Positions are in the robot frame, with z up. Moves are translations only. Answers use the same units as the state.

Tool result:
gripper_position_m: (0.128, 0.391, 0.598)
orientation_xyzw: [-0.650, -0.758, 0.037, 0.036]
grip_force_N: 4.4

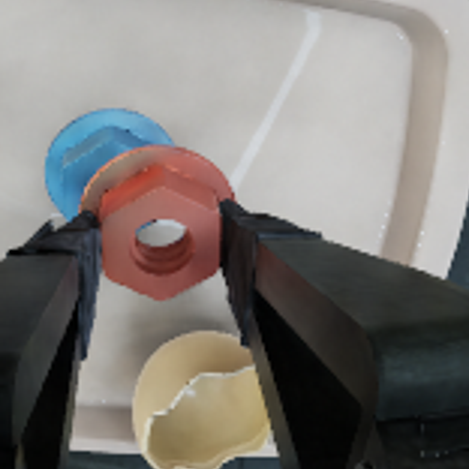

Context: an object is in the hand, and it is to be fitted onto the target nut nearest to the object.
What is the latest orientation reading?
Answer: [-0.650, -0.758, 0.037, 0.036]
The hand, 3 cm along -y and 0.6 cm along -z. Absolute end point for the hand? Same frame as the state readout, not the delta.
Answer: (0.128, 0.361, 0.592)
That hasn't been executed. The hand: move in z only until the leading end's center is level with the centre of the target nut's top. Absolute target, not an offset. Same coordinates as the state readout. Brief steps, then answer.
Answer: Now at (0.128, 0.391, 0.598)
Move by (0.000, 0.000, -0.015)
x: 0.128 + 0.000 = 0.128
y: 0.391 + 0.000 = 0.391
z: 0.598 - 0.015 = 0.583
So: (0.128, 0.391, 0.583)
